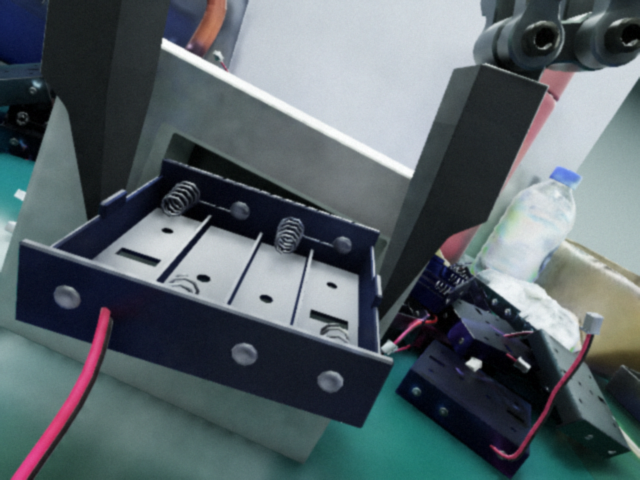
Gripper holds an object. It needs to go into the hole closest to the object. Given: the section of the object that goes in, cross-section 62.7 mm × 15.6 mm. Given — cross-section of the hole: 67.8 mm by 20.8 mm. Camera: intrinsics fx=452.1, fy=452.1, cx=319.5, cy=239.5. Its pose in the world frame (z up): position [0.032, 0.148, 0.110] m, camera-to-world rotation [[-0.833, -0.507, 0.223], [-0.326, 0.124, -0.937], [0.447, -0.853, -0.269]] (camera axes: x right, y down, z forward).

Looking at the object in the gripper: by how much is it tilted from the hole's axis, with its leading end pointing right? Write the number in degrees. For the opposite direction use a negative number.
+2
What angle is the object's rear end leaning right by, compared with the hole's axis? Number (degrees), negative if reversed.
-2
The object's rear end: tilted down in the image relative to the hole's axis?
yes
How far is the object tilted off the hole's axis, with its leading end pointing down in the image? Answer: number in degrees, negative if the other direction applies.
-7
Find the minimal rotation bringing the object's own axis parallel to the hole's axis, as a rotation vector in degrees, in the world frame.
[7, 2, -2]
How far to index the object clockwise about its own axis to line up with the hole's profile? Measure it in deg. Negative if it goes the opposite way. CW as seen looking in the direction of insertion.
+8
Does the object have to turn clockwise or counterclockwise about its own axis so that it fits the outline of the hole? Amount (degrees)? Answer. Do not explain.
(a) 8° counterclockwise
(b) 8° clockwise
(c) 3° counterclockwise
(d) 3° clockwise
b
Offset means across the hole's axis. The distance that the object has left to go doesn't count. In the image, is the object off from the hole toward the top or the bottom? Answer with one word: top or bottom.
top
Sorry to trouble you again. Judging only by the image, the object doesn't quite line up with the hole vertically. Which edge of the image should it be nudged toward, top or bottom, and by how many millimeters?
Bottom, 1 mm
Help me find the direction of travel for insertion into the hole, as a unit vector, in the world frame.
[0.31, -0.95, 0.00]
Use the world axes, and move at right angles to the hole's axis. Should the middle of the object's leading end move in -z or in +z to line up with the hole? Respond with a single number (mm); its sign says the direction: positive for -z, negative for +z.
+1
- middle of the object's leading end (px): [266, 218]
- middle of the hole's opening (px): [267, 219]
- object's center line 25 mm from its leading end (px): [246, 255]
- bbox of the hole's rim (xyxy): [147, 131, 388, 300]
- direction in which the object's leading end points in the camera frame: [0.08, -0.39, 0.92]
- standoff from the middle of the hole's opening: 2 mm
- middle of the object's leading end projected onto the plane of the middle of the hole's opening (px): [268, 216]
